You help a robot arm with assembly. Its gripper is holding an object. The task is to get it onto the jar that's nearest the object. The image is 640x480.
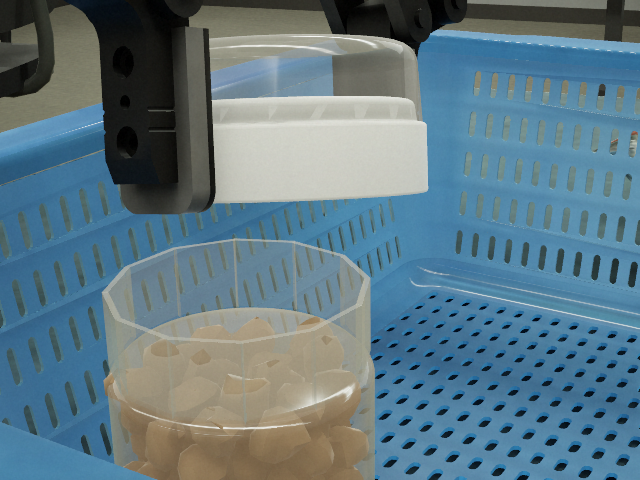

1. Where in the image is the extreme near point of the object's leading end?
(287, 201)
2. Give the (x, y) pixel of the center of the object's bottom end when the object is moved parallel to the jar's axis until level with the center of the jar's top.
(285, 263)
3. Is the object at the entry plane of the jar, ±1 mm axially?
no
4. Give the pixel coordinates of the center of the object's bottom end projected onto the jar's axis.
(234, 214)
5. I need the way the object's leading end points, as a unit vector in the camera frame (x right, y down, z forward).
[0.03, 1.00, 0.08]
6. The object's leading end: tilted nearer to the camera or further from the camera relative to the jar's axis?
nearer
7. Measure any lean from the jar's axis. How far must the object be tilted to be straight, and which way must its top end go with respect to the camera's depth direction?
16 degrees, top end toward the camera
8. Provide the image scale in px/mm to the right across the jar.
4.3
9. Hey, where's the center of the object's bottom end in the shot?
(283, 195)
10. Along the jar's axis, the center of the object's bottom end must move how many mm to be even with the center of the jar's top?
17.3 mm
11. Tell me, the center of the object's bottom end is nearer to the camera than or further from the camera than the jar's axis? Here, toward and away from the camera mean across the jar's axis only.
further
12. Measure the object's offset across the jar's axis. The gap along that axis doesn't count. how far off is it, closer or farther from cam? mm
farther, 12.4 mm
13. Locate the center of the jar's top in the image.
(237, 284)
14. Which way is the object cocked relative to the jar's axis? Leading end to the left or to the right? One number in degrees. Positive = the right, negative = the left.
0
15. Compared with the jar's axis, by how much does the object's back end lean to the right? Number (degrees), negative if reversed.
0
